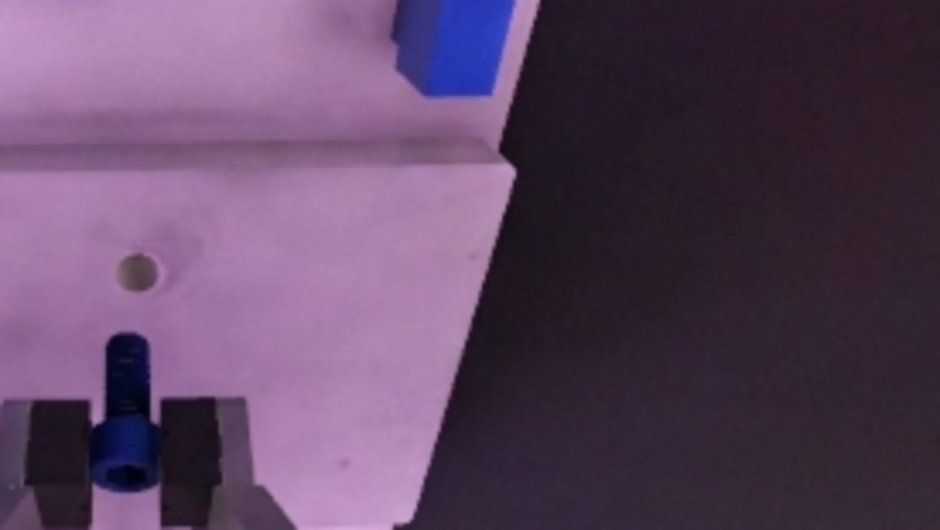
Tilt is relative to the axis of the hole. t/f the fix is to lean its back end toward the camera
true
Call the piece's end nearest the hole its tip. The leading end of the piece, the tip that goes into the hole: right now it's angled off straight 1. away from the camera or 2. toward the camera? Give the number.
2
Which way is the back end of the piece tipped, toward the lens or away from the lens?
Away from the lens
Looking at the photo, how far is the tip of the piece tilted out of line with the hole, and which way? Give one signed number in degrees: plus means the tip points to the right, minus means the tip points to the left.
4°
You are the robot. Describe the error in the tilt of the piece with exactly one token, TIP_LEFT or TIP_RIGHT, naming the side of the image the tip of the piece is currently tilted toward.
TIP_RIGHT
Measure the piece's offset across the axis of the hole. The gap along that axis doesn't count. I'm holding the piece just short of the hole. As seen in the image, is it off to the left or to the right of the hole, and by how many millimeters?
To the left, 3.1 mm
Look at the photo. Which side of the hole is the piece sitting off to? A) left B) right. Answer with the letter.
A
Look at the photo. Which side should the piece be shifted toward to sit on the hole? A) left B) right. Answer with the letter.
B
